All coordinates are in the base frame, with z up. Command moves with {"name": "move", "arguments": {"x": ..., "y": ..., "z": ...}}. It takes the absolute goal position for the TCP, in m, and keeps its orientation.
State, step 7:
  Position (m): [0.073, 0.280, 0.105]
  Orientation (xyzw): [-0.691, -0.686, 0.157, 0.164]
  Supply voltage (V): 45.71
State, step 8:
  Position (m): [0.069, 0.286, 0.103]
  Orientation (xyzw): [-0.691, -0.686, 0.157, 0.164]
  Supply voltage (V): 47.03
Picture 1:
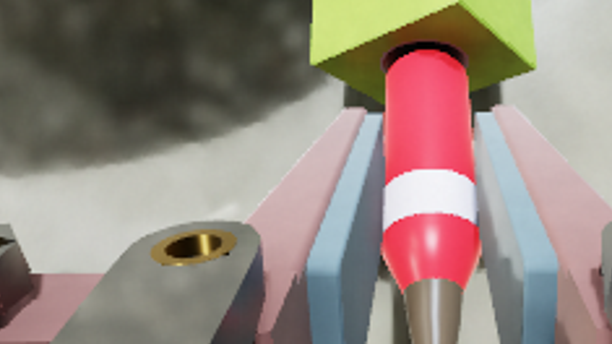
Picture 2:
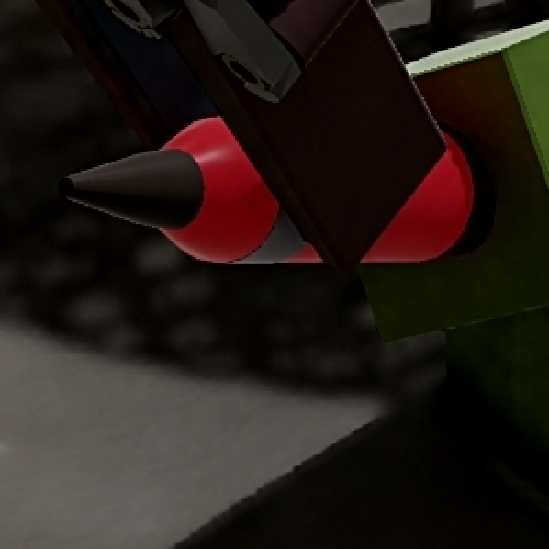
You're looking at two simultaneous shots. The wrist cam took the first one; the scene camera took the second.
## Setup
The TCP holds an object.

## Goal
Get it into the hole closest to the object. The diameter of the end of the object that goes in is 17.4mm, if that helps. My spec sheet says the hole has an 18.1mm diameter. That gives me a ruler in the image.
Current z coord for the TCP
0.103

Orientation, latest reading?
[-0.691, -0.686, 0.157, 0.164]

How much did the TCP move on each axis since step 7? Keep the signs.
[-0.004, 0.006, -0.002]

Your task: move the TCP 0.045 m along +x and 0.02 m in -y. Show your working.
Now at [0.069, 0.286, 0.103]
Move by [0.045, -0.020, 0.000]
x: 0.069 + 0.045 = 0.114
y: 0.286 - 0.020 = 0.266
z: 0.103 + 0.000 = 0.103
So: {"name": "move", "arguments": {"x": 0.114, "y": 0.266, "z": 0.103}}
